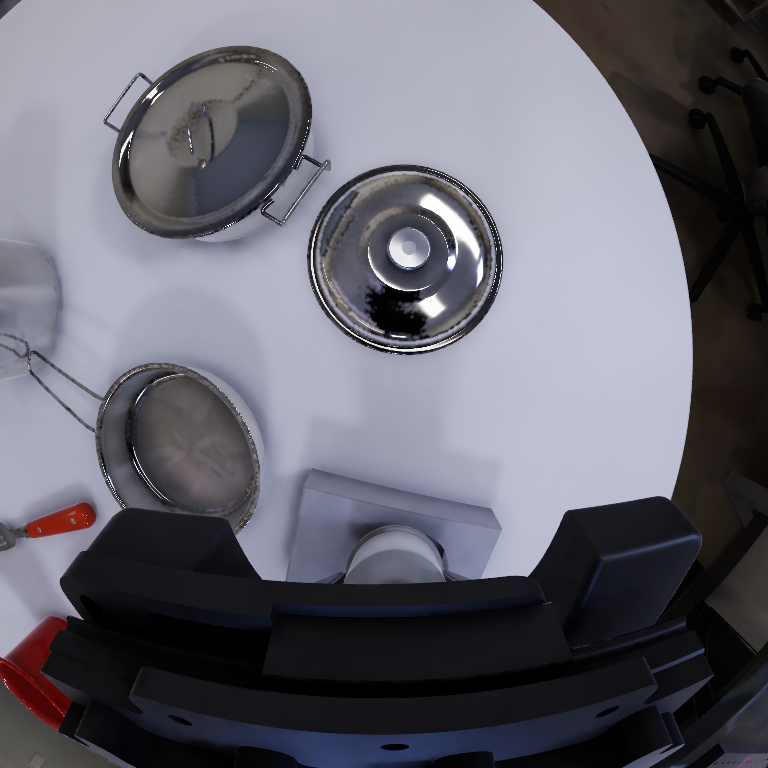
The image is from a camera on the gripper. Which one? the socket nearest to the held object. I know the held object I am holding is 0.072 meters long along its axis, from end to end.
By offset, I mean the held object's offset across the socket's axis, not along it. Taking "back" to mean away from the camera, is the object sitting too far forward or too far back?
too far forward
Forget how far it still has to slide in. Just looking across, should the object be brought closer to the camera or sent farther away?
farther away
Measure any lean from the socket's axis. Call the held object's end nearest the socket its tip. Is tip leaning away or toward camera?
away
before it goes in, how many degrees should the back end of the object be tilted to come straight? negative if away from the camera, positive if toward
-24°
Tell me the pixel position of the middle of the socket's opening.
(402, 570)
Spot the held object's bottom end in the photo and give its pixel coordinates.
(394, 573)
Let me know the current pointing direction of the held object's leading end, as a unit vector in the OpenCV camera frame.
[0.01, 0.26, 0.96]
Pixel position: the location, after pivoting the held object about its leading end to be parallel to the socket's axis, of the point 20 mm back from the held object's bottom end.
(395, 599)
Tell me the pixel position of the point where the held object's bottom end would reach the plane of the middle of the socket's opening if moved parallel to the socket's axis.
(393, 558)
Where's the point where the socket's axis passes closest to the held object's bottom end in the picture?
(403, 585)
